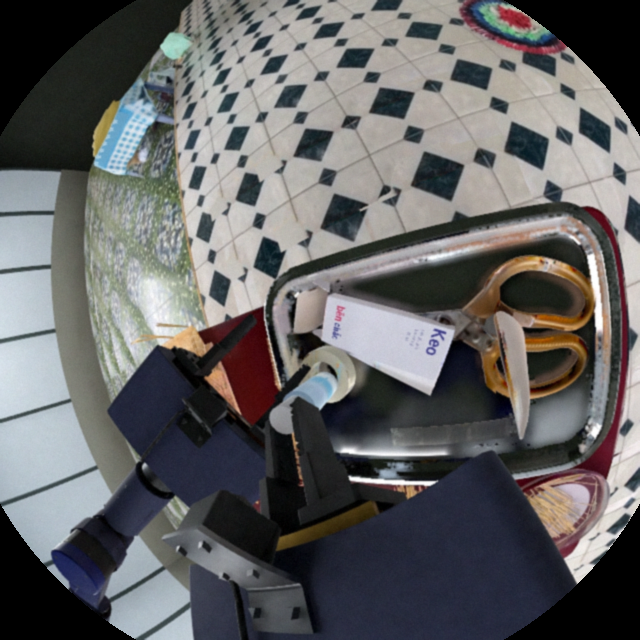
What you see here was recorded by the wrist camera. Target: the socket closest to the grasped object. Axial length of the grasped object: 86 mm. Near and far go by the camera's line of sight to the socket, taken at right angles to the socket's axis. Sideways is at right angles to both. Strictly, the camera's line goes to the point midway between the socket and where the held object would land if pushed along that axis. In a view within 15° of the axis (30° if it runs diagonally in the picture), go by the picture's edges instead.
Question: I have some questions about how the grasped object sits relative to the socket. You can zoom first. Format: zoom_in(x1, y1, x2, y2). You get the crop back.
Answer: zoom_in(260, 330, 370, 440)
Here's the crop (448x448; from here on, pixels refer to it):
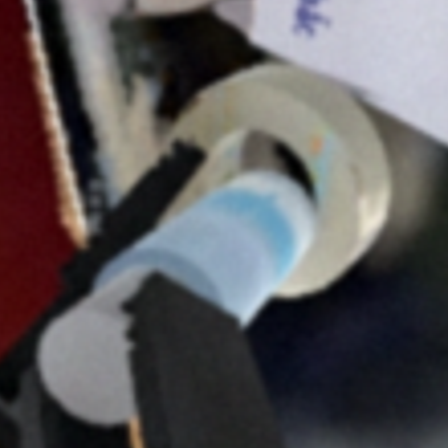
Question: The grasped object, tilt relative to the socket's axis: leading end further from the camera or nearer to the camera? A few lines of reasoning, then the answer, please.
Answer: If it were straight, the grasped object would be seen about 35° from end-on
It's seen about 20° from end-on
Its tail end leans 35 - 20 = 15° nearer to the camera, so its leading end points further from the camera
Answer: Further
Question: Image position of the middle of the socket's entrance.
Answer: (259, 192)
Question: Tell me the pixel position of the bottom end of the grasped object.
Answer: (264, 219)
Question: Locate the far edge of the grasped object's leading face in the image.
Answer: (226, 247)
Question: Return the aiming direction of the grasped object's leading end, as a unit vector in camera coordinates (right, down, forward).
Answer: [0.27, 0.00, 0.96]
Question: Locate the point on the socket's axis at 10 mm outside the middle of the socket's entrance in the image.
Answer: (236, 207)
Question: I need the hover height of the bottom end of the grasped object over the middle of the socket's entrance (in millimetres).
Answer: 5.5 mm
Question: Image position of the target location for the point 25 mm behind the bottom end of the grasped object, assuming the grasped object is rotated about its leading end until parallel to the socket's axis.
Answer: (202, 265)
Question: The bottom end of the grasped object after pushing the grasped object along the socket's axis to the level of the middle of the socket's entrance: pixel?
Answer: (276, 210)
